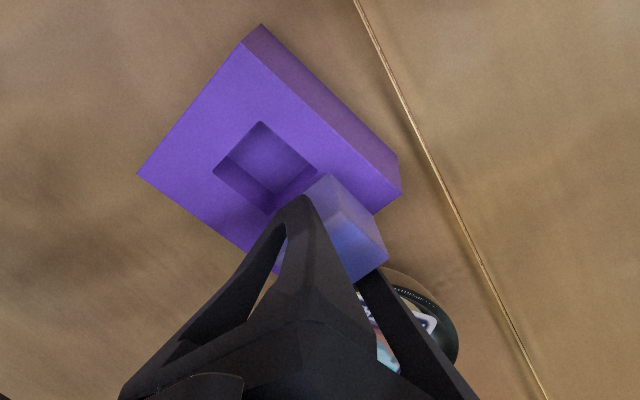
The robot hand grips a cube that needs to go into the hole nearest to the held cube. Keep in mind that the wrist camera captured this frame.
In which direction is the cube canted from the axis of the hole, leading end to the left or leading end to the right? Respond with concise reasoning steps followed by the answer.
Leading end at (322, 216)
10 mm back along its center line: (326, 231)
If it were straight, that would be at (320, 231)
The difference has a component of 5.0 px to the right
At about 2.64 px/mm, that's 5.0 / 2.64 = 1.9 mm
Its back end leans asin(1.9 / 10) = 11° that way, so its leading end points to the left
Answer: Left

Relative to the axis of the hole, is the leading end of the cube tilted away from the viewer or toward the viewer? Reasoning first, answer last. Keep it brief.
Leading end at (322, 216)
10 mm back along its center line: (326, 231)
If it were straight, that would be at (320, 231)
The difference has a component of 1.8 px toward the viewer
At about 2.1 px/mm, that's 1.8 / 2.1 = 0.9 mm
Its back end leans asin(0.9 / 10) = 5° that way, so its leading end points away from the viewer
Answer: Away

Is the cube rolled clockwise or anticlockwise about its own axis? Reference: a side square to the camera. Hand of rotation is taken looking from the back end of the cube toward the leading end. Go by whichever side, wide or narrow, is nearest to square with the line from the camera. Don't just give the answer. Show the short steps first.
Across its leading end, its midline runs from (295, 237) to (352, 193)
Square to the camera, that would run from (286, 224) to (359, 208)
So it's rolled about 30° anticlockwise
Answer: Anticlockwise

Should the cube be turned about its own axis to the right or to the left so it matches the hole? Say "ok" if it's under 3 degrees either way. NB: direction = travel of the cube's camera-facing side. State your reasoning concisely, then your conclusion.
Across its leading end, its midline runs from (295, 237) to (352, 193)
Matched to the hole, that would run from (298, 239) to (349, 191)
So it's rolled about 6° to the right
Answer: Left

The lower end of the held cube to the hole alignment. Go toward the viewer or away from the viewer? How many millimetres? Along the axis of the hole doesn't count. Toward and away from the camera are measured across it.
9.7 mm toward

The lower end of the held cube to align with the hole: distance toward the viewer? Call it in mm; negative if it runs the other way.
+9.7

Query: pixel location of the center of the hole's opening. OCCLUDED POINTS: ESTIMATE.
(264, 171)

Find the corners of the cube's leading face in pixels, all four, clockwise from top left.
(271, 217), (329, 170), (373, 215), (317, 256)

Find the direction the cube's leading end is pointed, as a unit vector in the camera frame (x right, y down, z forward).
[-0.11, -0.52, 0.85]

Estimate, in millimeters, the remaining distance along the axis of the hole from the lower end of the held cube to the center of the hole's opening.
5.4 mm

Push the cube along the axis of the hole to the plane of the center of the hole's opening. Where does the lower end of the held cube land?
(324, 208)
